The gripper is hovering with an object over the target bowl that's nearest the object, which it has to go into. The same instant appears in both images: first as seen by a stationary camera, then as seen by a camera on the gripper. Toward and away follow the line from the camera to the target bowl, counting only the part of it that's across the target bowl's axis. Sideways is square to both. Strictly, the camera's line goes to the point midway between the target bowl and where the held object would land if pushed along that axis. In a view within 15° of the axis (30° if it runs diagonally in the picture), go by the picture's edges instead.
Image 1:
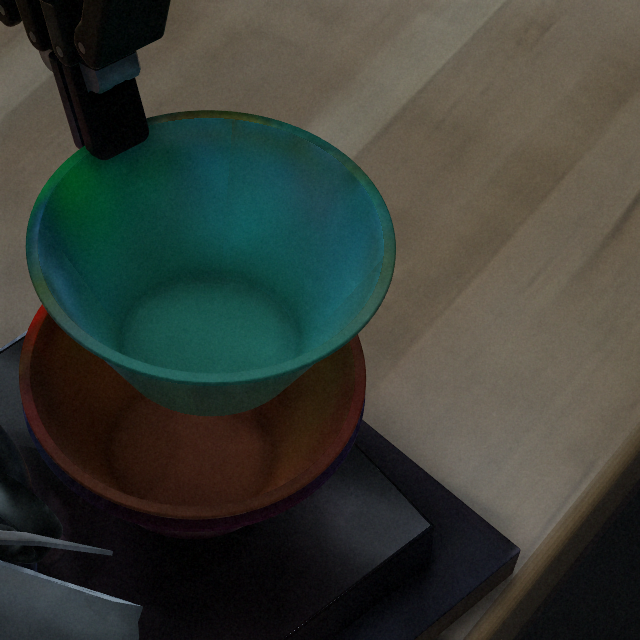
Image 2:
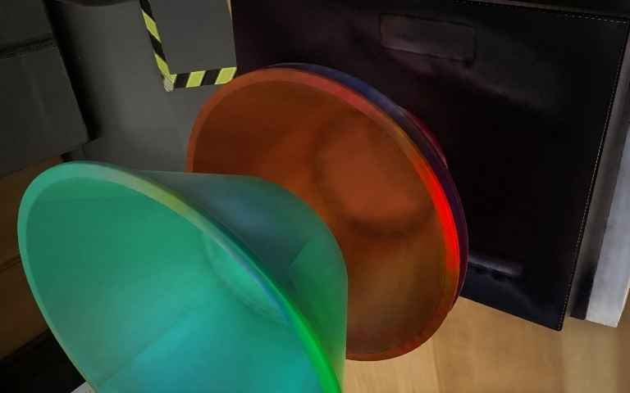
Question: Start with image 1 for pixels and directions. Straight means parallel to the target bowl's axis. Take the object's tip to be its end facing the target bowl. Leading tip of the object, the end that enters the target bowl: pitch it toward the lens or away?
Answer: Away

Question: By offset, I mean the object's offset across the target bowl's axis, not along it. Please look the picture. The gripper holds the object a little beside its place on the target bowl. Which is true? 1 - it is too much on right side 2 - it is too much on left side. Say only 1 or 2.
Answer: 1
